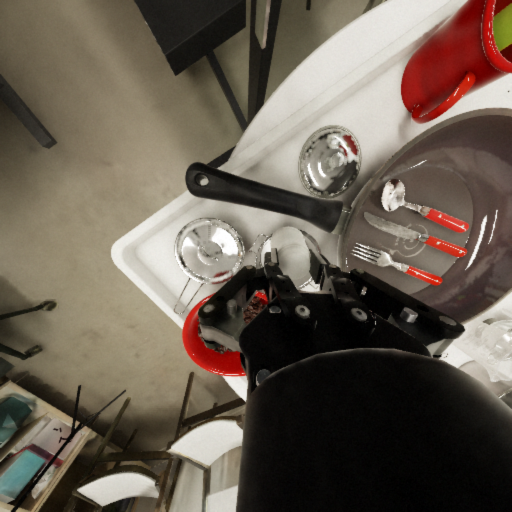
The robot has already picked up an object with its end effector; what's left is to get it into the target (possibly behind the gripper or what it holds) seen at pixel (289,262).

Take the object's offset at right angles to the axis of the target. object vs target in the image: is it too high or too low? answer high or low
high
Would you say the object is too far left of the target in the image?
Yes
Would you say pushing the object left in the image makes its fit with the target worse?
Yes
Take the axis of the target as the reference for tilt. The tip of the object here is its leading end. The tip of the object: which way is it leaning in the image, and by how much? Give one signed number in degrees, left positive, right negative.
-8°
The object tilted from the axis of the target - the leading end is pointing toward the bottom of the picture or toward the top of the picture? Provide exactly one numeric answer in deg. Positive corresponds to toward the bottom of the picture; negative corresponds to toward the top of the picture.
-10
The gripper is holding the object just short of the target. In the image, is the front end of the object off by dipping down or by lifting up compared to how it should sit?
up
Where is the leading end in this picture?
x=287, y=242
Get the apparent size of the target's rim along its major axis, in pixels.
66
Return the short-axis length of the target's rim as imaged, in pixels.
60
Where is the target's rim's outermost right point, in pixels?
x=320, y=262
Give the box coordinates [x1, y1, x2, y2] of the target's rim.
[256, 229, 320, 291]
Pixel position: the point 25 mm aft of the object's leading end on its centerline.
x=289, y=250
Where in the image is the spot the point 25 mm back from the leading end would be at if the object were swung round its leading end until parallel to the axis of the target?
x=292, y=246
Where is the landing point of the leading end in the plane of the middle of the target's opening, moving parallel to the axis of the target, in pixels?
x=285, y=242
